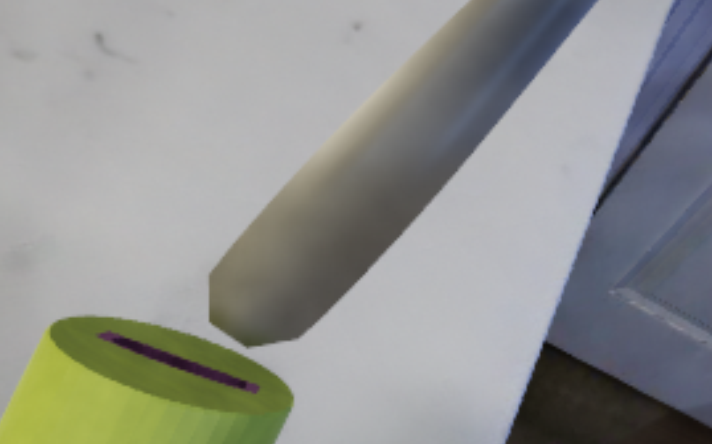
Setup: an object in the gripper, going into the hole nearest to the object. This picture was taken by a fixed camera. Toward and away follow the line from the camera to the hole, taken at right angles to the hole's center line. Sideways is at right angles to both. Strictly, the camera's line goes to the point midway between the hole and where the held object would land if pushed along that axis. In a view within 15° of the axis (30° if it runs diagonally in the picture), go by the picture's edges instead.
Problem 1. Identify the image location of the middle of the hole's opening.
(181, 363)
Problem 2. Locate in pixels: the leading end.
(229, 334)
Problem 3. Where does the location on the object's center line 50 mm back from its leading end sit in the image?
(446, 99)
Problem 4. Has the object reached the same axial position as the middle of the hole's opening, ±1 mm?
No
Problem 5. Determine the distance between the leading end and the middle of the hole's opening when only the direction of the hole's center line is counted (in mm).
7 mm
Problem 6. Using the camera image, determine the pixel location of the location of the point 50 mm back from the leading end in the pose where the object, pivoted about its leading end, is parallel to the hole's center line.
(371, 48)
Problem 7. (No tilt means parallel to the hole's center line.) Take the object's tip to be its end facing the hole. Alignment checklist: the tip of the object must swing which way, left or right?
right
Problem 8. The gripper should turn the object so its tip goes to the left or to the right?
So the tip goes to the right.
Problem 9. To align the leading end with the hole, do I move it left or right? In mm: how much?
Left, 4 mm
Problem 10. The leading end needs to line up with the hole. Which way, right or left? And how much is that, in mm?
Left, 4 mm
